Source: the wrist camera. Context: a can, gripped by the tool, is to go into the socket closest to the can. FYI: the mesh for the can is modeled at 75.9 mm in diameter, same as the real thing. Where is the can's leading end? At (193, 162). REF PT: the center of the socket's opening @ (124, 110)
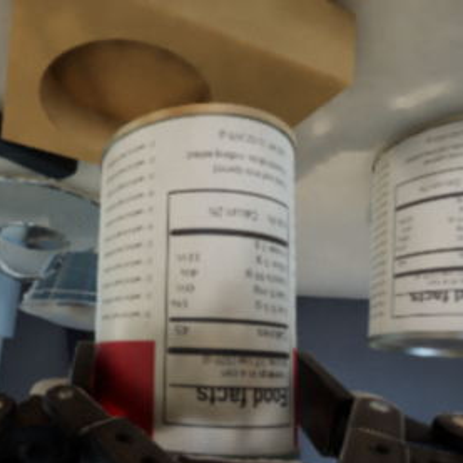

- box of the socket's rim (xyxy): [39, 39, 213, 156]
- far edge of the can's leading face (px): (181, 200)
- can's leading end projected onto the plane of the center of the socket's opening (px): (199, 98)
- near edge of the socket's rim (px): (123, 39)
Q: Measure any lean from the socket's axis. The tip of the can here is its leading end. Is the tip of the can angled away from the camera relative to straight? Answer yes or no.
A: no
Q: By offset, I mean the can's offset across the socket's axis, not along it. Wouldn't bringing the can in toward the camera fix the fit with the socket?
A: No
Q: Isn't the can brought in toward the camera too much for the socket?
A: Yes
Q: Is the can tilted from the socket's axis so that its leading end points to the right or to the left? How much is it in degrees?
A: 5° left
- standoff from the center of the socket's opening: 28.9 mm
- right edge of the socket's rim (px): (211, 116)
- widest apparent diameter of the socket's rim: 175 px
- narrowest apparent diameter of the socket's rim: 116 px
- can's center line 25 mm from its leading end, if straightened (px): (187, 221)
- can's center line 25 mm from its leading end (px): (192, 222)
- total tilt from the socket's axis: 5°
